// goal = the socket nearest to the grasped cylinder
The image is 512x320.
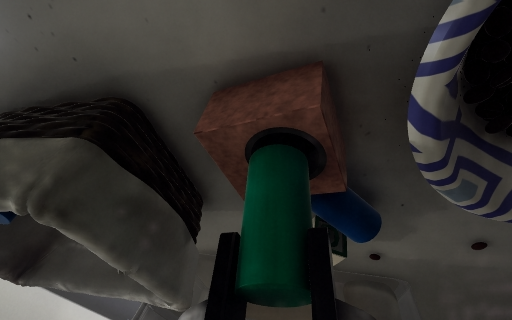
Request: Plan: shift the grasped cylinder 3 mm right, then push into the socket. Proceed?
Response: Not yet. Tilt the grasped cylinder's tail end 7 deg left, pivoting on its leading end. Then make that move, and push it straight in.
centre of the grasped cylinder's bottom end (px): (278, 164)
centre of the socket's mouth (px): (284, 158)
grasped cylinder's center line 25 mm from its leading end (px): (277, 208)
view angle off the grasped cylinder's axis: 50 deg
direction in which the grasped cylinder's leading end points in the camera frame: [0.07, -0.75, 0.66]
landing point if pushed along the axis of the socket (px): (279, 158)
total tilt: 7 deg
